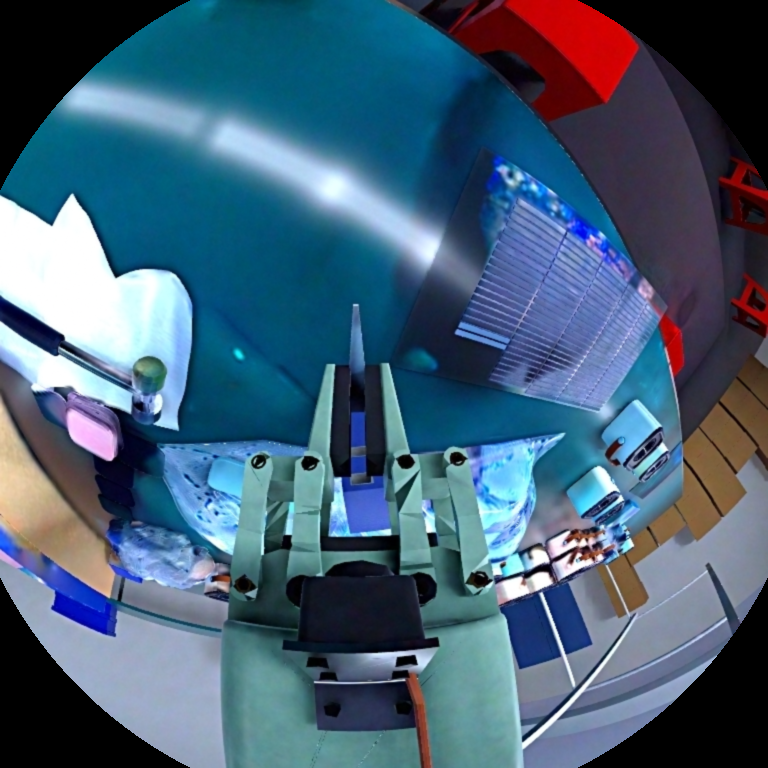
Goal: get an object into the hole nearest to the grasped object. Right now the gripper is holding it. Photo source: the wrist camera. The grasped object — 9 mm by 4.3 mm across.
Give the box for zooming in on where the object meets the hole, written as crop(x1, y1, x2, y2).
crop(280, 360, 420, 500)
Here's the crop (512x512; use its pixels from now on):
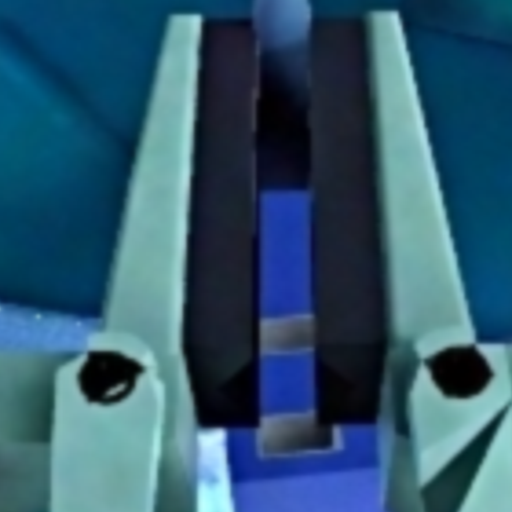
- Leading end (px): [286, 183]
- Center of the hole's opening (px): [284, 335]
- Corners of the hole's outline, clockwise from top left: [248, 322], [315, 316], [321, 347], [252, 354]
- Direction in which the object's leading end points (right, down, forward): [-0.03, 0.79, 0.61]
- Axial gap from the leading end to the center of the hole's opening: 38 mm
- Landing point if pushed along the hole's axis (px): [295, 342]
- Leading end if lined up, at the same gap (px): [274, 175]

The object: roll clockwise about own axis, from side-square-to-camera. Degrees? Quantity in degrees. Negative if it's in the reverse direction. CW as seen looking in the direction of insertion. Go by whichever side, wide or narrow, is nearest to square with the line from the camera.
0.5

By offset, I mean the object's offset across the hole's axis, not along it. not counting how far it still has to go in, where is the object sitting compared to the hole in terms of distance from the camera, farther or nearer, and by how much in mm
nearer, 2 mm

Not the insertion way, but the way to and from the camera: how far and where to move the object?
2 mm farther from the camera

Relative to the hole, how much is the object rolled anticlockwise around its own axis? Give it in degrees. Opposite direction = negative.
-4.8

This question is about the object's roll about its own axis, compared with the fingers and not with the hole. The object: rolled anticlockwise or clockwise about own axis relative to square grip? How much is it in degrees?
Anticlockwise, 0.6°
